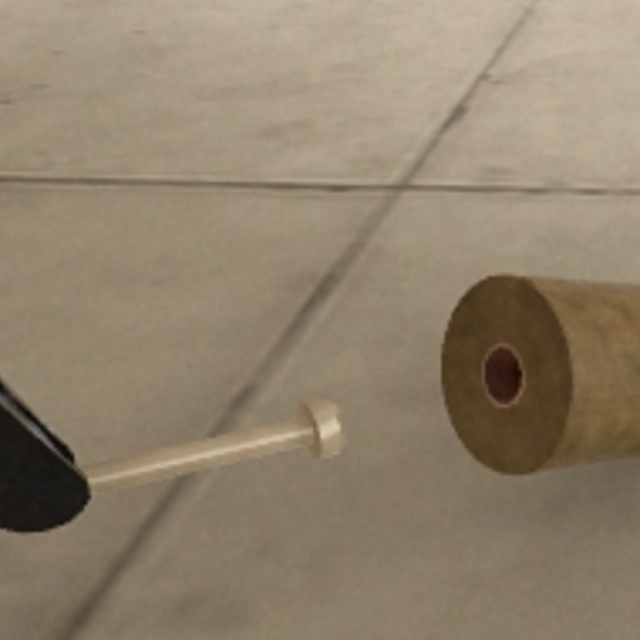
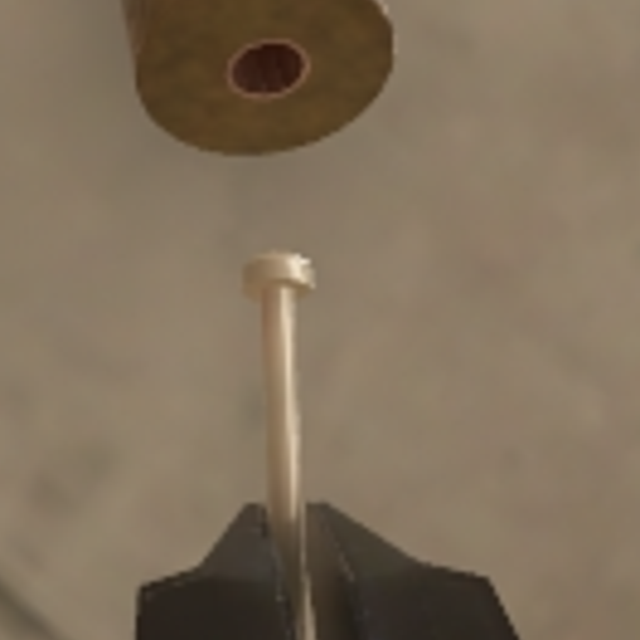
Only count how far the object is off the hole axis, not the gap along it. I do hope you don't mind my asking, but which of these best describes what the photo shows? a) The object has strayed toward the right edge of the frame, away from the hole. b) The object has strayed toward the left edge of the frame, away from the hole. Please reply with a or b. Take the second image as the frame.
b
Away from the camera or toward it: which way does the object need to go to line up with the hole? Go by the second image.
toward
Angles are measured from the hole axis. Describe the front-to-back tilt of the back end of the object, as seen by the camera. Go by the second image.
Leaning away from the camera
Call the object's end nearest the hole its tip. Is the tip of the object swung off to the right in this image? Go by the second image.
Yes.
